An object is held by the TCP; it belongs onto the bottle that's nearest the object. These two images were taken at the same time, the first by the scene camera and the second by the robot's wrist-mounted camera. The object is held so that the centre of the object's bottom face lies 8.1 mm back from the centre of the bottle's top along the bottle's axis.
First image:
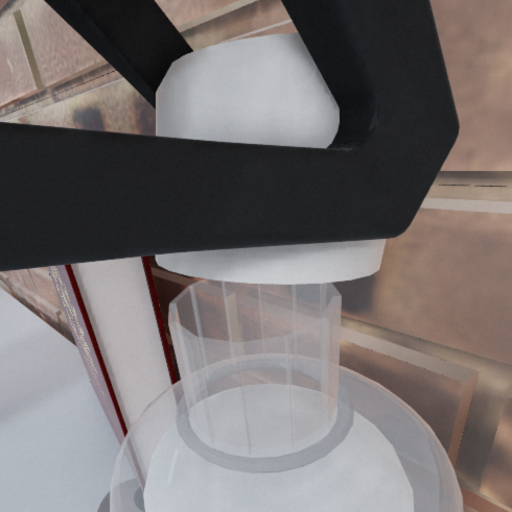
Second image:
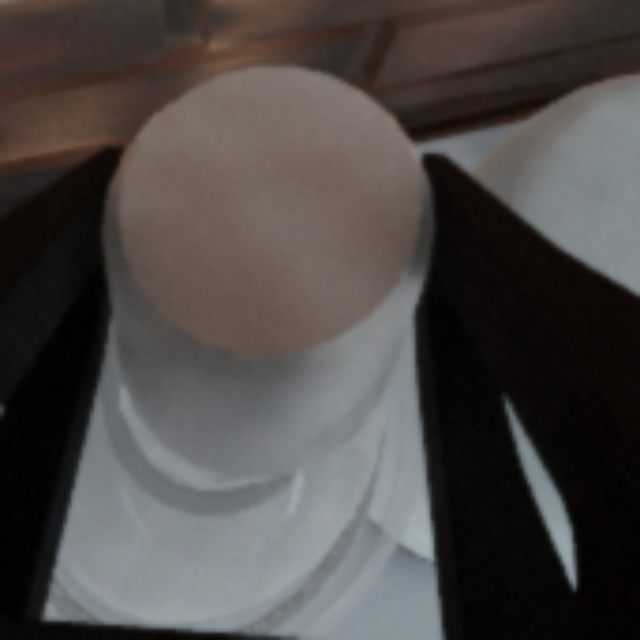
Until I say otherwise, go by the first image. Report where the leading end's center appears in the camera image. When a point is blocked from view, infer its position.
(261, 259)
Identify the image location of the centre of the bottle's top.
(248, 299)
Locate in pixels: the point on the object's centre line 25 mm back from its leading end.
(275, 97)
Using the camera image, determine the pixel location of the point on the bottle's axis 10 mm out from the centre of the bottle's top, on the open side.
(243, 250)
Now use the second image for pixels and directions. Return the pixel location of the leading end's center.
(260, 313)
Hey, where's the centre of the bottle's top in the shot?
(238, 342)
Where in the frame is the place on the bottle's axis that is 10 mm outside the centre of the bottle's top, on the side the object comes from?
(245, 329)
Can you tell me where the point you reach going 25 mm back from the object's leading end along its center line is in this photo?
(269, 216)
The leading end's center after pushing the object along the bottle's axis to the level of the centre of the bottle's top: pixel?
(254, 324)
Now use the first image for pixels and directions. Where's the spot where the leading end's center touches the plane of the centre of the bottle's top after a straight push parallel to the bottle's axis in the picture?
(264, 299)
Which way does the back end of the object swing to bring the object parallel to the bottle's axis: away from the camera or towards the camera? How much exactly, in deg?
Towards, 11 degrees
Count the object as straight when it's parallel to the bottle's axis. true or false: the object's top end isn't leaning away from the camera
false
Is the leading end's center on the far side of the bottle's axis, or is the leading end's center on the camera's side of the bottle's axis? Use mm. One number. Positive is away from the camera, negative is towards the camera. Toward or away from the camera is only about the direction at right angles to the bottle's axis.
-1
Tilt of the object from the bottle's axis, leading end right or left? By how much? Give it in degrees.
Left, 9 degrees
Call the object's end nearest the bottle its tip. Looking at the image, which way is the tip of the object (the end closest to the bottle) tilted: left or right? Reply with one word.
left
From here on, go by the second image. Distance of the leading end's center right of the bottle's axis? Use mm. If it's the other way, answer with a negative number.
2
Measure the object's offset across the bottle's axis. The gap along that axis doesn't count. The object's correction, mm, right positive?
-2 mm
